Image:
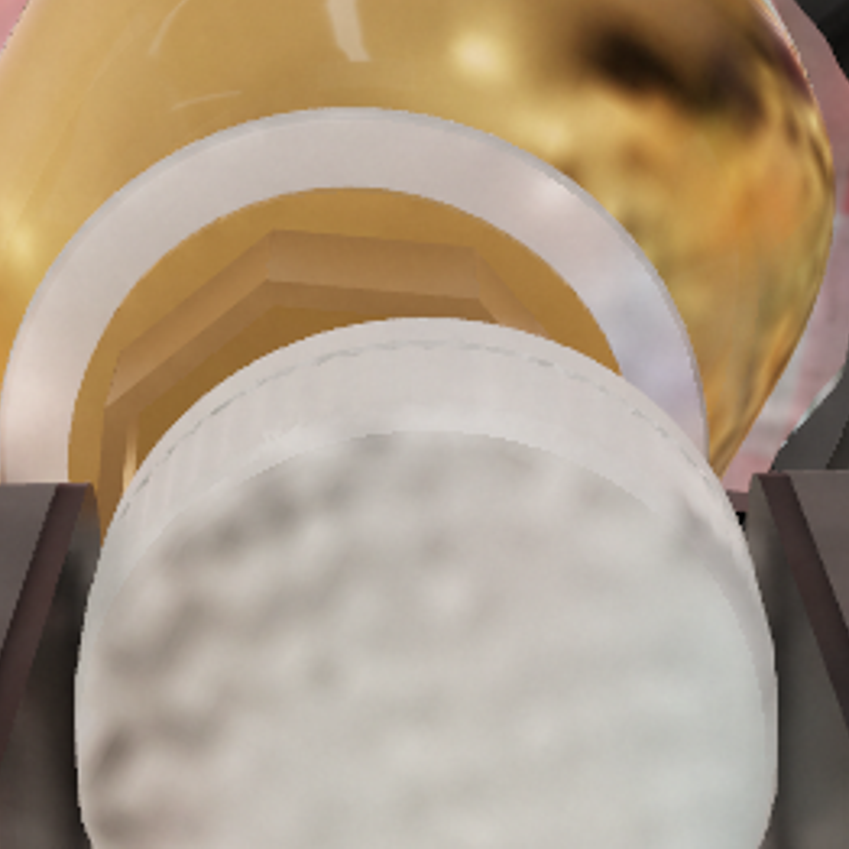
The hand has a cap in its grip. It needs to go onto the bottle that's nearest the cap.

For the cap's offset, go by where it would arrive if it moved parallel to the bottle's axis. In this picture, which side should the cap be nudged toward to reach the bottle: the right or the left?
It should be nudged toward the left.
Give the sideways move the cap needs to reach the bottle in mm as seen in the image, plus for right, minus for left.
-4 mm
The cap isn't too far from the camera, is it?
Yes, it is.
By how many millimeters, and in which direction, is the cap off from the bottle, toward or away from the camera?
3 mm away from the camera
